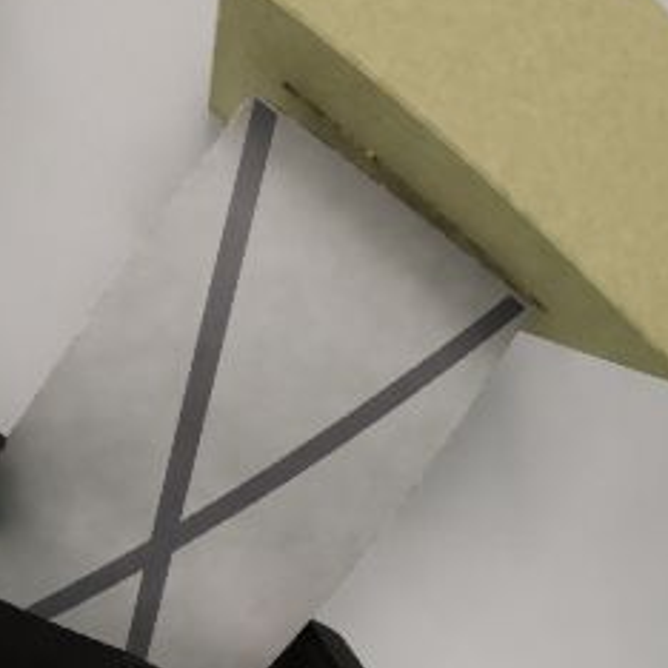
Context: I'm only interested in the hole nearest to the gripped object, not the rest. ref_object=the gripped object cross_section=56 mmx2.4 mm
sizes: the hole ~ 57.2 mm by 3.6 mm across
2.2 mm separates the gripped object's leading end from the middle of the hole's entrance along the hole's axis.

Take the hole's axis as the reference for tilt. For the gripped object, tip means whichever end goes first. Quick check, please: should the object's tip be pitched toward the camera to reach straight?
Yes
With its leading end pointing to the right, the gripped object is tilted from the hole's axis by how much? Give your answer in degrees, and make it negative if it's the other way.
-4
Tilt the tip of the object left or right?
Right
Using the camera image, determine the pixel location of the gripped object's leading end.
(402, 203)
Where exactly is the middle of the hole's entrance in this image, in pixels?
(428, 205)
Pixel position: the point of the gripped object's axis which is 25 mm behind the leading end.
(308, 341)
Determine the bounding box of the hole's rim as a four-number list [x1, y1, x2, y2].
[280, 79, 557, 318]
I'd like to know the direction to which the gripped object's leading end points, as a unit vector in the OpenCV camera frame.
[0.58, -0.81, 0.08]
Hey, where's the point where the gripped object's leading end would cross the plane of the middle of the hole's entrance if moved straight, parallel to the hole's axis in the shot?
(411, 191)
